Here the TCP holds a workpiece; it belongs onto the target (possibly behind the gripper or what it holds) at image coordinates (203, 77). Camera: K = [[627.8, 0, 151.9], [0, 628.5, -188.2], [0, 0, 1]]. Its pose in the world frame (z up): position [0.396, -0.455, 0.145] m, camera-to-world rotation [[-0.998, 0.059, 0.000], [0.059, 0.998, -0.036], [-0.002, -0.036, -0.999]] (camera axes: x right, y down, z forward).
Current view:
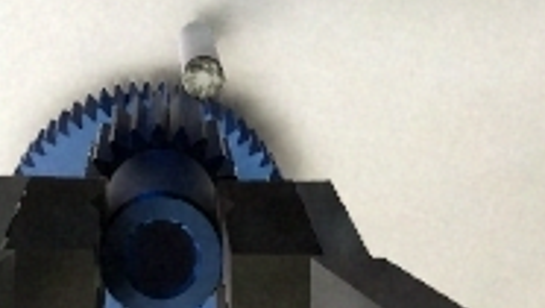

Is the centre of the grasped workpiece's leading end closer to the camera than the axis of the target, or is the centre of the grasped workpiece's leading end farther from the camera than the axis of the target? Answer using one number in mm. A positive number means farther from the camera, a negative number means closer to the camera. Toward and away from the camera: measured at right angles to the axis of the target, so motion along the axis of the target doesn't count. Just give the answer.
4.5

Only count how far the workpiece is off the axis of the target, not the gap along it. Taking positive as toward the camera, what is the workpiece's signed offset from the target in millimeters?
-4.5 mm

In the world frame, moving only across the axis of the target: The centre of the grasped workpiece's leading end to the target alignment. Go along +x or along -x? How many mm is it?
8.4 mm -x

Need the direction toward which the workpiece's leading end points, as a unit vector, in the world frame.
[-0.01, 0.00, -1.00]

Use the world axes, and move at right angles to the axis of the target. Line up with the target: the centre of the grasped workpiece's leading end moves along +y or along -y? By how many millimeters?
4.9 mm -y

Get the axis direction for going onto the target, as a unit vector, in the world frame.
[0.00, 0.00, -1.00]

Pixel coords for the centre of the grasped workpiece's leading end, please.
(160, 164)

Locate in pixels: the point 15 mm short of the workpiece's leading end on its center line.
(161, 227)

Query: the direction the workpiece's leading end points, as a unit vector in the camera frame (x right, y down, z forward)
[0.01, 0.03, 1.00]

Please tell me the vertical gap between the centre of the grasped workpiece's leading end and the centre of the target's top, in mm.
19.8

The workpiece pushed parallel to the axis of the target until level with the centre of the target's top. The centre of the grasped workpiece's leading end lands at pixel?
(159, 107)

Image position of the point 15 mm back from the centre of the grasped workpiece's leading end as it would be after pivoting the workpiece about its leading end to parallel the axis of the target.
(161, 227)
